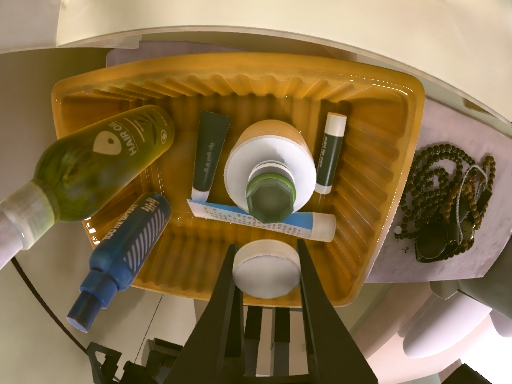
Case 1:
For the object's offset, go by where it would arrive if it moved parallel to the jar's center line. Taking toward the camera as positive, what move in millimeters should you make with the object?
16.5 mm
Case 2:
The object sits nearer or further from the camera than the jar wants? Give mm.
Further, 16.5 mm.
